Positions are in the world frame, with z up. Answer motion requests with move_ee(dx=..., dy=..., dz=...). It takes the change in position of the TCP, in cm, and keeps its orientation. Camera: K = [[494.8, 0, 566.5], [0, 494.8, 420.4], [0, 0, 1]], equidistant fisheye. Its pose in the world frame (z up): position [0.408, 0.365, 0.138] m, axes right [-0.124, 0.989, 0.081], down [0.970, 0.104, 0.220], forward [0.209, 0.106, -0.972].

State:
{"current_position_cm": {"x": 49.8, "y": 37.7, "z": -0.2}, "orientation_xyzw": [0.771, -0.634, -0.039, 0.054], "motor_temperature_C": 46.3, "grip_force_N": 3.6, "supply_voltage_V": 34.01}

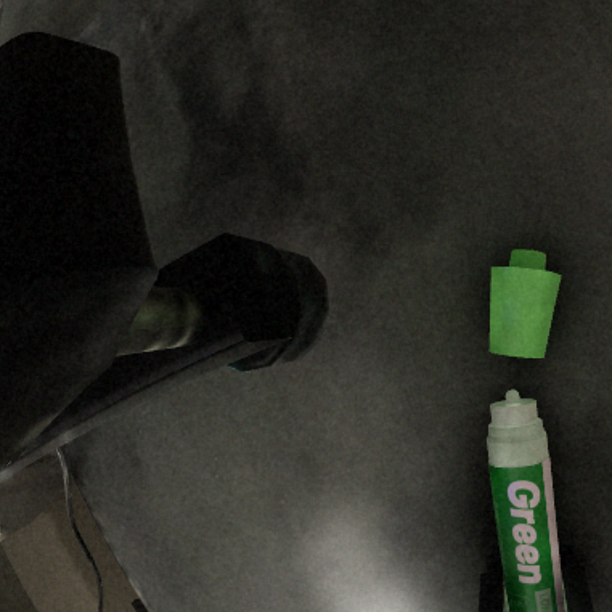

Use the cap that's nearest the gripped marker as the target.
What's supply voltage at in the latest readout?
34.01 V
